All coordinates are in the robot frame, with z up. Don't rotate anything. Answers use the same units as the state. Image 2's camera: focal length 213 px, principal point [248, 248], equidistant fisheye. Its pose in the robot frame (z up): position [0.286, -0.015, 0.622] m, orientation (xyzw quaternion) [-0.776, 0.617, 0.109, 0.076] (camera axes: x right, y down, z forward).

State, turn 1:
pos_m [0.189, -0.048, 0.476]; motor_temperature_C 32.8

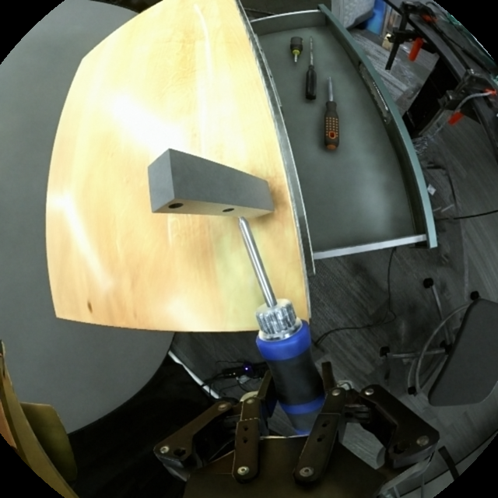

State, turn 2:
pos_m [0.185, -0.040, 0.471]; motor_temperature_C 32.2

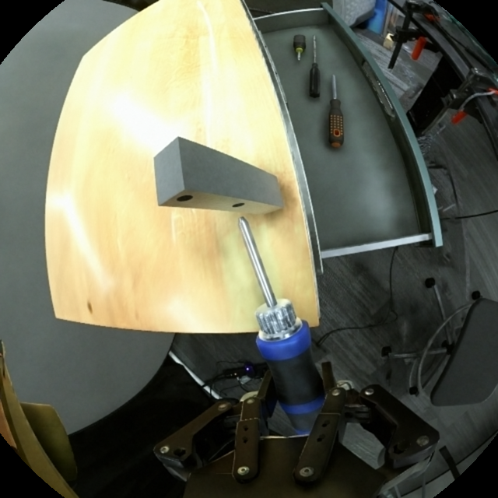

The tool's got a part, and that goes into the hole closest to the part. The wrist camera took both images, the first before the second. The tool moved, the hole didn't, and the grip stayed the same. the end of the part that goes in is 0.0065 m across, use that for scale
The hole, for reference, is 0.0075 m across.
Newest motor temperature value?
32.2 C
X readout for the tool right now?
0.185
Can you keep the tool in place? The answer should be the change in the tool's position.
[0.000, 0.000, 0.000]
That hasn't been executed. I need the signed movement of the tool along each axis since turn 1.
[-0.004, 0.008, -0.005]
